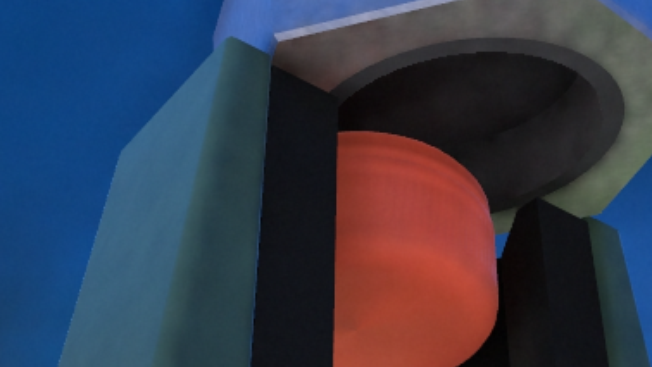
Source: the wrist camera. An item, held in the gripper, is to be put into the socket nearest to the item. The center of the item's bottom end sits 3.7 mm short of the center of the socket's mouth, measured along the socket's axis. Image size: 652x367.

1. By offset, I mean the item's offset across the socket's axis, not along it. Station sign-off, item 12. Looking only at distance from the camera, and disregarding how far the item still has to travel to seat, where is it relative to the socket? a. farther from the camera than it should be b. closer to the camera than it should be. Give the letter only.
a
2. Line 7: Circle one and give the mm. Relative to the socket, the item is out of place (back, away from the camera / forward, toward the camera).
Back, away from the camera, 5.4 mm
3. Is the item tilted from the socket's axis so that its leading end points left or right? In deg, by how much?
right, 6°
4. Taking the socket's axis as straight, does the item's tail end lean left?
yes
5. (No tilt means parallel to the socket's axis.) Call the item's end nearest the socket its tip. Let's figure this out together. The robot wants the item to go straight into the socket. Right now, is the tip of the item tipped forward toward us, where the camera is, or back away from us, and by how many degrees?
Back away from us, 8 degrees.
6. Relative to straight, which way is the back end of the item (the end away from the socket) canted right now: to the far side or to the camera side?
Camera side
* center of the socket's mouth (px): [460, 139]
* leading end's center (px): [360, 210]
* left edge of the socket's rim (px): [319, 159]
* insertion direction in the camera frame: [-0.10, -0.84, 0.53]
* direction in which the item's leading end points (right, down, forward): [0.02, -0.77, 0.64]
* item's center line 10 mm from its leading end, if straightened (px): [369, 294]
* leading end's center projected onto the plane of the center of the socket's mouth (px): [357, 181]
